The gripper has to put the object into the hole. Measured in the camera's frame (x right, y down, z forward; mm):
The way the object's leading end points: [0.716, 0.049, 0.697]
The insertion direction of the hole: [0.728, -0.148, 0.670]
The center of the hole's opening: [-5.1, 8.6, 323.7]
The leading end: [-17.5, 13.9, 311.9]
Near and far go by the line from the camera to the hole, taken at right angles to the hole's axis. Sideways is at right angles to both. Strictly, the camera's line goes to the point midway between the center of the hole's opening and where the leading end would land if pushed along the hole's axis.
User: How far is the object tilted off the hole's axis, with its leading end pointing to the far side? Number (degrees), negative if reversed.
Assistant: +4

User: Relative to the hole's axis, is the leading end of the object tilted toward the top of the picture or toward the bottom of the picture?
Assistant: Down

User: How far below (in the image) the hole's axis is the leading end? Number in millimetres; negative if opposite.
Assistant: +2.7
